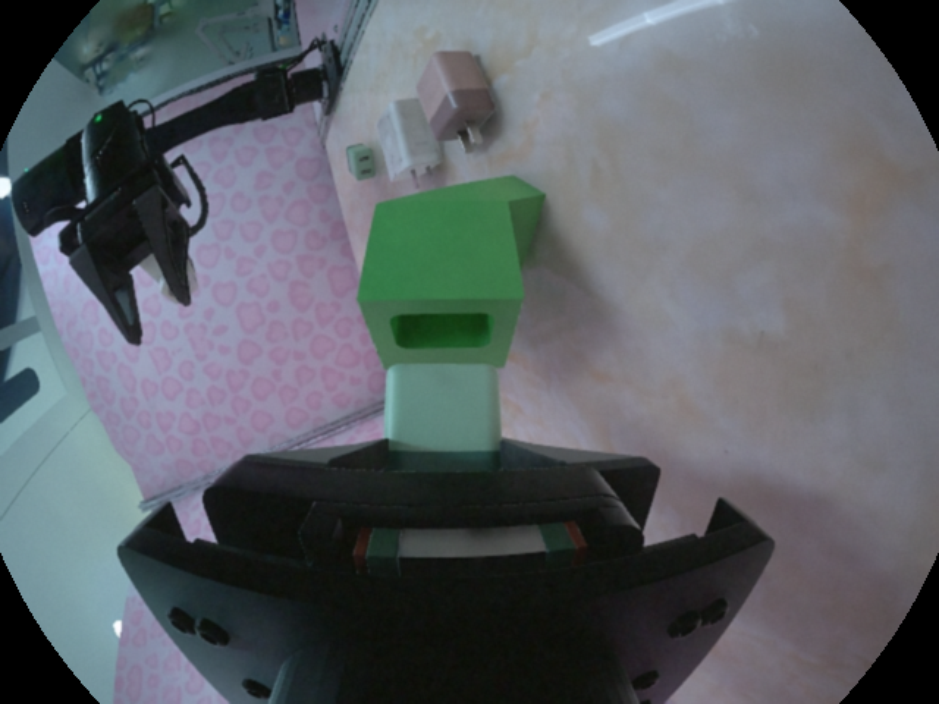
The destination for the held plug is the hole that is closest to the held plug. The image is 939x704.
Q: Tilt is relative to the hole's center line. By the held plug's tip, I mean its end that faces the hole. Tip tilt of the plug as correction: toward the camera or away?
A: As correction, the tip should be tilted 6° away from the camera.
